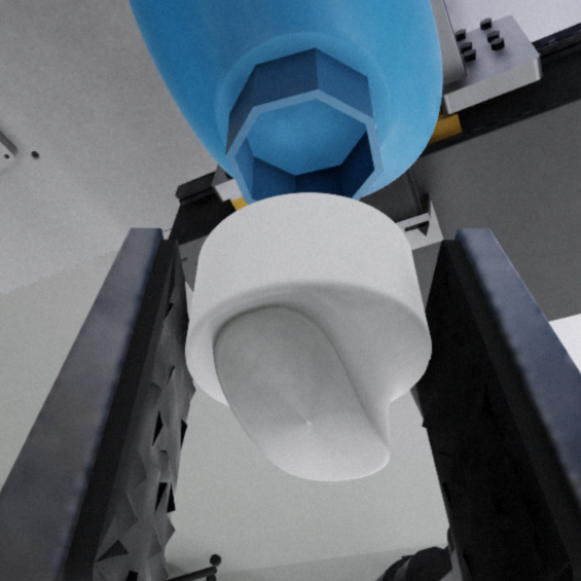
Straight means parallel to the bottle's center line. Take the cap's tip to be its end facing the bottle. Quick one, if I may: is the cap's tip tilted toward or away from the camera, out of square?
Toward
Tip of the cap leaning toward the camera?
Yes
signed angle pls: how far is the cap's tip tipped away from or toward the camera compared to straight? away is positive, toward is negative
-1.6°
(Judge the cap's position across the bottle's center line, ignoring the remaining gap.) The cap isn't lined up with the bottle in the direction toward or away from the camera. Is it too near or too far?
Too far
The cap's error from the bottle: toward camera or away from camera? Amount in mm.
Away from camera, 3.0 mm.
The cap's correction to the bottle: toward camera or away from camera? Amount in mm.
Toward camera, 3.0 mm.
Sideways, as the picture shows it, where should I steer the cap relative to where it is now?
Further right
